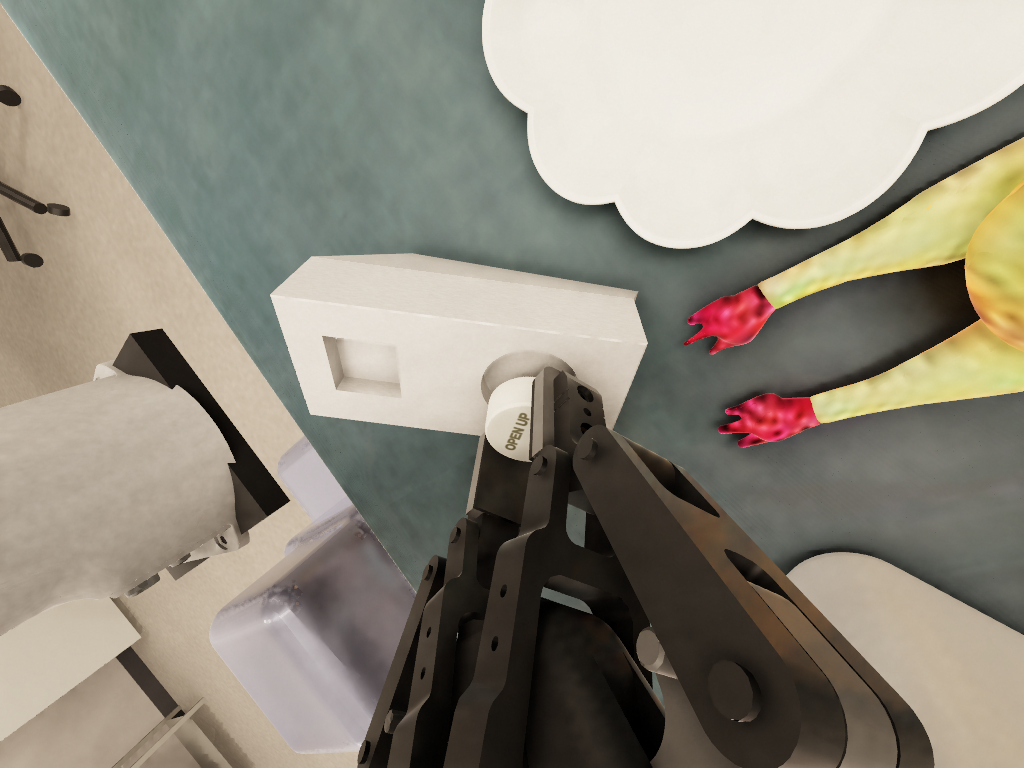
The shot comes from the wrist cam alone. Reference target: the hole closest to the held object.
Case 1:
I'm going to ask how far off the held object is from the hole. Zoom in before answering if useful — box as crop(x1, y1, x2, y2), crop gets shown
crop(430, 310, 620, 500)
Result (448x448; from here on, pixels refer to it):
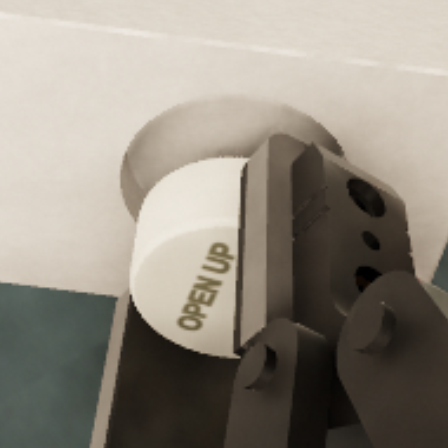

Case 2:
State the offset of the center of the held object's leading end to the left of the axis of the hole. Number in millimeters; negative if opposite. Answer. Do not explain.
-0.5

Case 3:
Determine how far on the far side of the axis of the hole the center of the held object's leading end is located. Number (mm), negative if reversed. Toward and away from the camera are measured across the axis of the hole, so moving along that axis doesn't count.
6.3

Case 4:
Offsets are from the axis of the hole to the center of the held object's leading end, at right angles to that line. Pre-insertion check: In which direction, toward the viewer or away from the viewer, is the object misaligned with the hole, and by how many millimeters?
Away from the viewer, 6.3 mm

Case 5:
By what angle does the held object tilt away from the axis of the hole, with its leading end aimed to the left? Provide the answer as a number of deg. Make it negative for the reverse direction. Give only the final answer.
-1
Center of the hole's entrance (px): [234, 188]
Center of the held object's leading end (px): [235, 231]
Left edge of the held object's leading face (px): [138, 224]
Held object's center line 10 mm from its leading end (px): [232, 277]
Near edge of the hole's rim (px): [240, 94]
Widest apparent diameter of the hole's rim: 232 px
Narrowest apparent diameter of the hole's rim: 172 px
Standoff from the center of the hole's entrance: 3.4 mm
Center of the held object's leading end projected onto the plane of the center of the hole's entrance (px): [236, 217]
